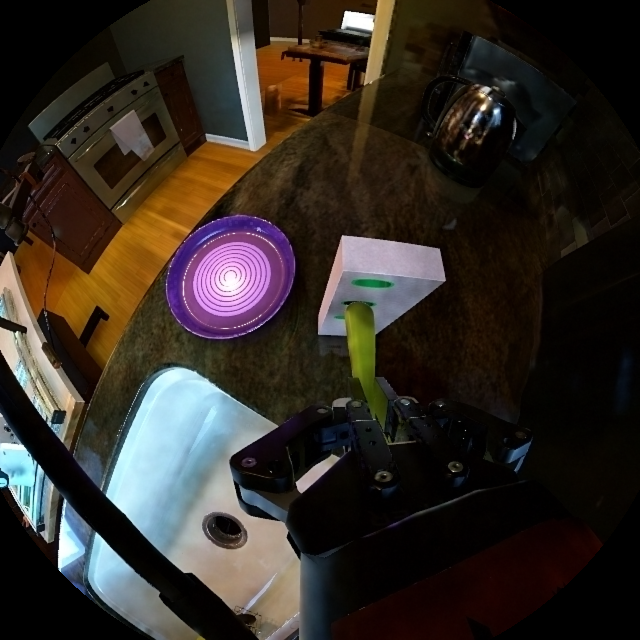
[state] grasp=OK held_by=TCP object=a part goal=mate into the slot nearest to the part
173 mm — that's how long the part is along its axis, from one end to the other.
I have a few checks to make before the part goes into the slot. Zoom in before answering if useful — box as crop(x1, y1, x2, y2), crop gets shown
crop(280, 280, 410, 410)
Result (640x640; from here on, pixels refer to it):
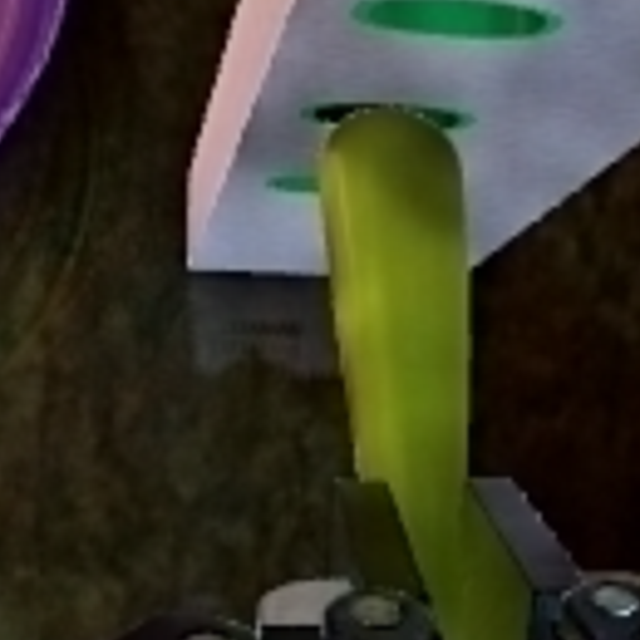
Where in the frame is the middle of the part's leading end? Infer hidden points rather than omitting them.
(385, 109)
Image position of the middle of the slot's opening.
(389, 117)
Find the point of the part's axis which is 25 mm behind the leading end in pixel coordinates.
(397, 257)
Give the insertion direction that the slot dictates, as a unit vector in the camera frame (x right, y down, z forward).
[0.02, -0.96, 0.28]
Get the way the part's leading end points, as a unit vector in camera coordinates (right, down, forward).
[-0.01, -0.92, 0.39]
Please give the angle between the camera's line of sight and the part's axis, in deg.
64
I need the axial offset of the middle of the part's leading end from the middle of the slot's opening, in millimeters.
1.1
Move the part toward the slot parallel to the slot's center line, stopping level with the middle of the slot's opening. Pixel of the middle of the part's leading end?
(385, 103)
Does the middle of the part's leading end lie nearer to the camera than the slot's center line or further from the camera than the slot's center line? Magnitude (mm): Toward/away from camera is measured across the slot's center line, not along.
Hard to tell from this view: probably between 14.0 mm nearer and 3.0 mm nearer. I'd look again from closer, or from another side.
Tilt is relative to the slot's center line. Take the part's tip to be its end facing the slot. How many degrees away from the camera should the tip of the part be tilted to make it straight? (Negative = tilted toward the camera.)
-6°
